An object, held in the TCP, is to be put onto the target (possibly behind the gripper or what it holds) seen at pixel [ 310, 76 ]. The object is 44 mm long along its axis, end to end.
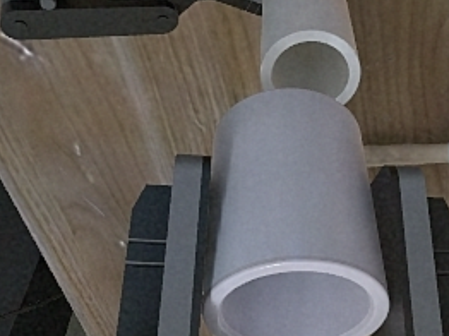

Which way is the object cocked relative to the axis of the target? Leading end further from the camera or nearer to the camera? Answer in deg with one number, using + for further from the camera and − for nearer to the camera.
-8

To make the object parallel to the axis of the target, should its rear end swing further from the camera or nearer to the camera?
Nearer

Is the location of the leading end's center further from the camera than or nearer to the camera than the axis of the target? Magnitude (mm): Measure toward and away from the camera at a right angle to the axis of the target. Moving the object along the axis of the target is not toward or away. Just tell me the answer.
Further, 0.4 mm

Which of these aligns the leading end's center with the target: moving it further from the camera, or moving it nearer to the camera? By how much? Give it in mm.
Nearer, 0.4 mm

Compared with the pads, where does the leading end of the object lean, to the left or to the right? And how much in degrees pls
Right, 1°
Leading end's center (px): (287, 143)
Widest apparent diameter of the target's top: 101 px
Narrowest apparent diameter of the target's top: 86 px
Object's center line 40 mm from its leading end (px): (295, 296)
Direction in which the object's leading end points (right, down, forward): [-0.05, -0.71, 0.70]
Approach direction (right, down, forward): [-0.03, -0.61, 0.79]
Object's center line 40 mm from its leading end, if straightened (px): (292, 279)
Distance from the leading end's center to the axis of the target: 6.9 mm
